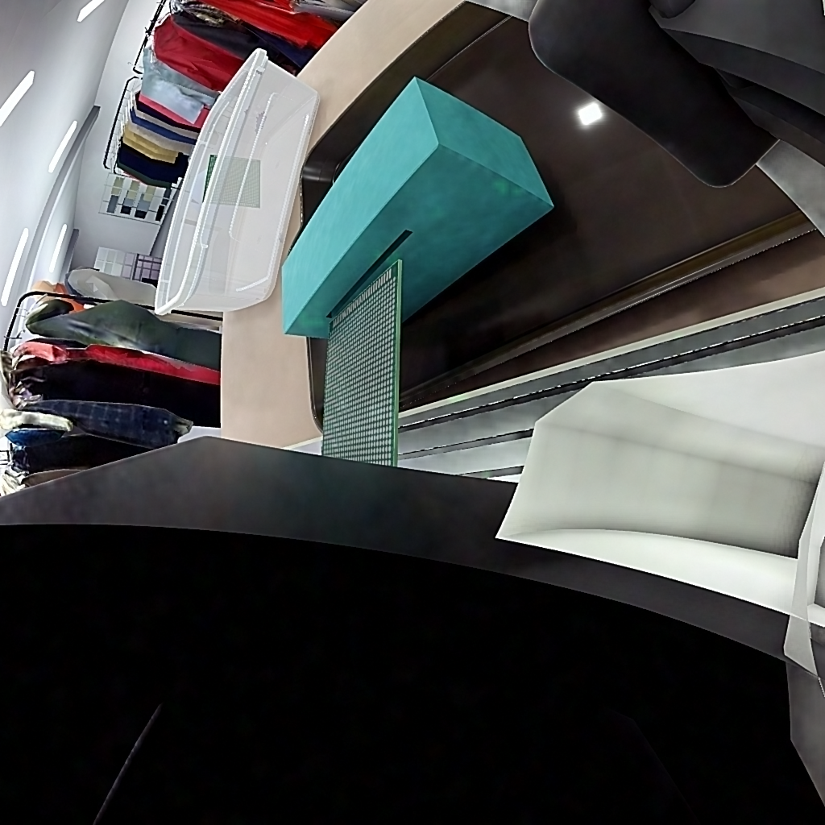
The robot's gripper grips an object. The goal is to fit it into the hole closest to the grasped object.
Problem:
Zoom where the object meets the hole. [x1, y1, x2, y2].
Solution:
[190, 160, 580, 550]
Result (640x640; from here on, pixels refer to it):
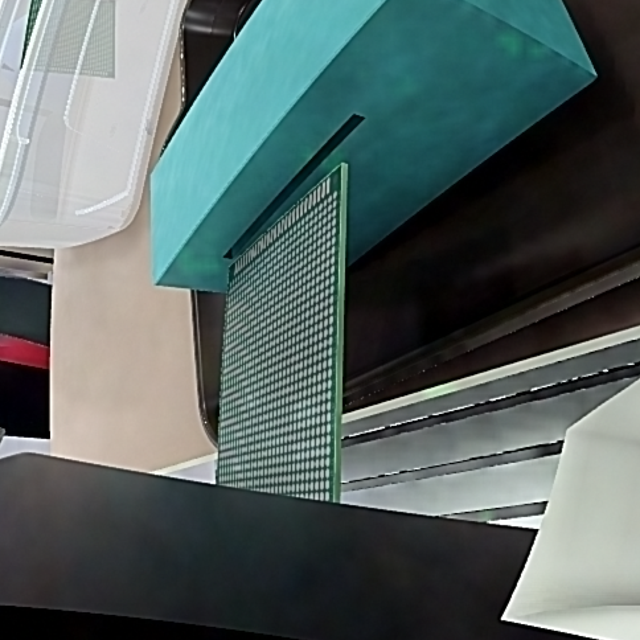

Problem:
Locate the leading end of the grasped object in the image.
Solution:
[278, 222]

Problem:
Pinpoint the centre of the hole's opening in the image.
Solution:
[283, 196]

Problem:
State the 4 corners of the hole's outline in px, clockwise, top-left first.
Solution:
[353, 113], [365, 117], [232, 259], [222, 257]

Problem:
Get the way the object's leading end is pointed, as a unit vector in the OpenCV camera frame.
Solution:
[0.01, -0.99, 0.17]

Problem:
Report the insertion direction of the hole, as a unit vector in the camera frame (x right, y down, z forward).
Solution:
[-0.16, -0.96, 0.23]

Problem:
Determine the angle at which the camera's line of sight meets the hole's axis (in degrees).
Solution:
57 degrees

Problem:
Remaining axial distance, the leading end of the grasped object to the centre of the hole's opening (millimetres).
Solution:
9.0 mm

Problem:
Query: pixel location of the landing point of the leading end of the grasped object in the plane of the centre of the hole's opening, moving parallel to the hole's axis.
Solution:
[275, 197]

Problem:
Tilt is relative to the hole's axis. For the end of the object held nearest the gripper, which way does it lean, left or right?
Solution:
left

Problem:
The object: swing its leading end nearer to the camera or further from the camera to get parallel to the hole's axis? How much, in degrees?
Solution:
further, 4 degrees

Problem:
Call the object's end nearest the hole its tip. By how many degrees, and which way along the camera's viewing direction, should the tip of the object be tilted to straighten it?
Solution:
4° away from the camera

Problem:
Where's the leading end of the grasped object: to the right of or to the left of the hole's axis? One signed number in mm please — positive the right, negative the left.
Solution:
-2.5

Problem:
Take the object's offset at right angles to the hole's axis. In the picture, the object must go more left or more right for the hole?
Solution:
More right

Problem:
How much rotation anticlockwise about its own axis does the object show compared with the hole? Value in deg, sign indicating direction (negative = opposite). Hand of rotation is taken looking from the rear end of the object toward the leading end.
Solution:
4

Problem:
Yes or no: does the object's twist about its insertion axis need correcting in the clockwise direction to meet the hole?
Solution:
Yes

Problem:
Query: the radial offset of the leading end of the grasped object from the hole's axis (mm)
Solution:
2.5 mm
